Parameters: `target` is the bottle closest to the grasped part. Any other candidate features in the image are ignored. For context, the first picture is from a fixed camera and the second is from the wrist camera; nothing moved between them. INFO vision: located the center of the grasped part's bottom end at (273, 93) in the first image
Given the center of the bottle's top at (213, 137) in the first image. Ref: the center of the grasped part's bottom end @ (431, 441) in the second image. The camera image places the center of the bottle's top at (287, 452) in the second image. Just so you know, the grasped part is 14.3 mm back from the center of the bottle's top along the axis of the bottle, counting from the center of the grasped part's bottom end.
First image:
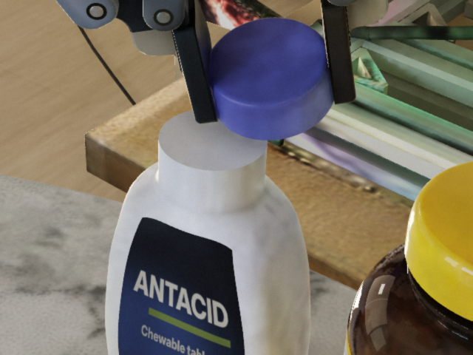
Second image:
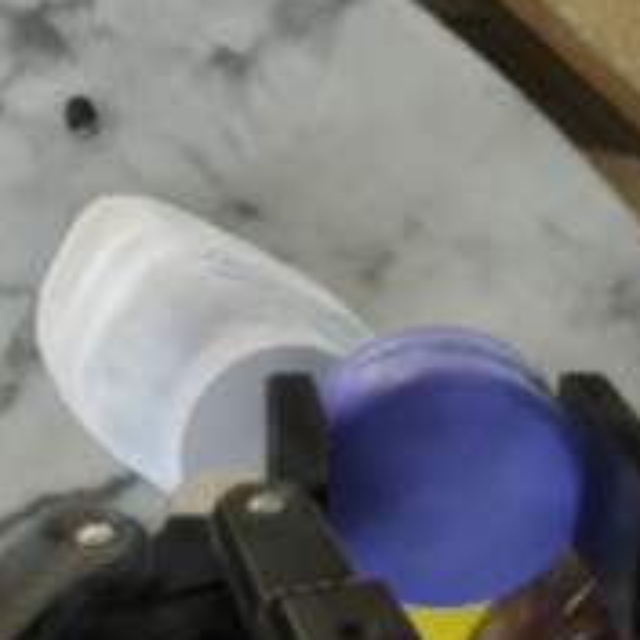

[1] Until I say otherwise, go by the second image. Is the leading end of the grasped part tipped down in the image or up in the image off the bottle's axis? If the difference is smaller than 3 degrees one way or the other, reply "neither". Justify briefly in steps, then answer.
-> Leading end at (431, 441)
10 mm back along its center line: (442, 481)
If it were straight, that would be at (457, 463)
The difference has a component of 17.6 px down in the image
At about 6.78 px/mm, that's 17.6 / 6.78 = 2.6 mm
Its back end leans asin(2.6 / 10) = 15° that way, so its leading end points up in the image
Answer: Up
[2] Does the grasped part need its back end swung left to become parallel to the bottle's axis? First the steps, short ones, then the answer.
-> Leading end at (431, 441)
10 mm back along its center line: (442, 481)
If it were straight, that would be at (457, 463)
The difference has a component of 13.1 px left
At about 6.63 px/mm, that's 13.1 / 6.63 = 2.0 mm
Its back end leans asin(2.0 / 10) = 12° that way, so its leading end points right
Answer: No
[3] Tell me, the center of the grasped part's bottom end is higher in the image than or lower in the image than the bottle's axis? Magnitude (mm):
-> 5.1 mm higher
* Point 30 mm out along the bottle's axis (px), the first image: (215, 55)
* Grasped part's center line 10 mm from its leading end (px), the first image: (269, 71)
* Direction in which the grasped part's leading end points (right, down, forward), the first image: [0.16, 0.62, 0.76]
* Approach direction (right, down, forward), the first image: [-0.04, 0.81, 0.58]
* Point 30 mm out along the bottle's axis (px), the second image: (342, 525)
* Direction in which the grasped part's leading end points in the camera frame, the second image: [-0.01, -0.38, 0.93]
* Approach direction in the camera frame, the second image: [-0.22, -0.12, 0.97]
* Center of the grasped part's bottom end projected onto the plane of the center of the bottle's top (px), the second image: (399, 414)
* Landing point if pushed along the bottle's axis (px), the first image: (271, 131)
